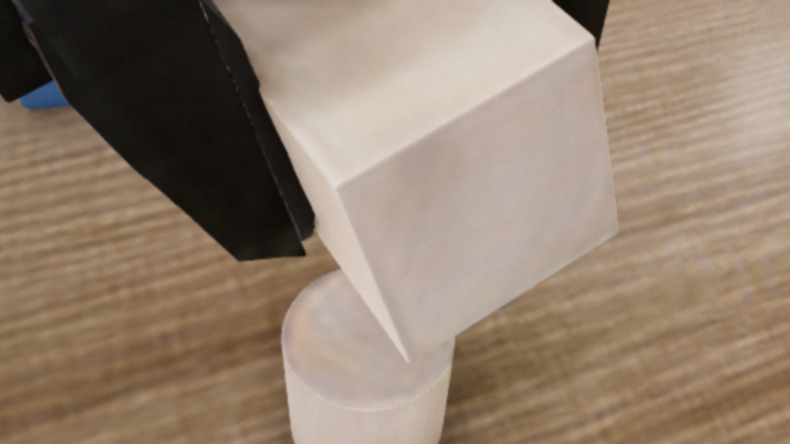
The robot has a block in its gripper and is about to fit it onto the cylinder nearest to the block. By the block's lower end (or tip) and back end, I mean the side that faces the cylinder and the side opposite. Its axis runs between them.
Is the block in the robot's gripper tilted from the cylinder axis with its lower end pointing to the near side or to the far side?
Near side
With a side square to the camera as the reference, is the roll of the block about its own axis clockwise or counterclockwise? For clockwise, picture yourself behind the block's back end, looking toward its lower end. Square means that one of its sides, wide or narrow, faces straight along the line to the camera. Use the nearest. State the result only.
Counterclockwise
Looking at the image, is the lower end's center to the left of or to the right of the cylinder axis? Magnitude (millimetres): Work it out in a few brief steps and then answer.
Lower end at [397, 155], cylinder at [369, 333]
Gap along the axis ≈ 42.8 mm
Pushed straight on, it lands at [388, 329]
Its miss has a component of 18.9 px right
Scale that way ≈ 6.02 px/mm
Offset = 18.9 / 6.02 = 3.1 mm
=> Right, 3.1 mm
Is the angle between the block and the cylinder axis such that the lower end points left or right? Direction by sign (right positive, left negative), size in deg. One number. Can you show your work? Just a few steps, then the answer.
Lower end at [397, 155]
20 mm back along its center line: [356, 34]
If it were straight, that would be at [402, 38]
The difference has a component of 47.0 px left
At about 8.57 px/mm, that's 47.0 / 8.57 = 5.5 mm
Its back end leans asin(5.5 / 20) = 16° that way, so its lower end points right
=> 16
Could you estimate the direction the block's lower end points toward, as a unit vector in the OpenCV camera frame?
[0.17, 0.59, 0.79]
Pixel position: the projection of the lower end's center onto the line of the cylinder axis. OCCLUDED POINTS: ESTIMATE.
[373, 158]
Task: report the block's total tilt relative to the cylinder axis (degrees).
16 degrees
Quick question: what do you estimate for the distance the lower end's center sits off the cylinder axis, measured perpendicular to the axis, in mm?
3.2 mm
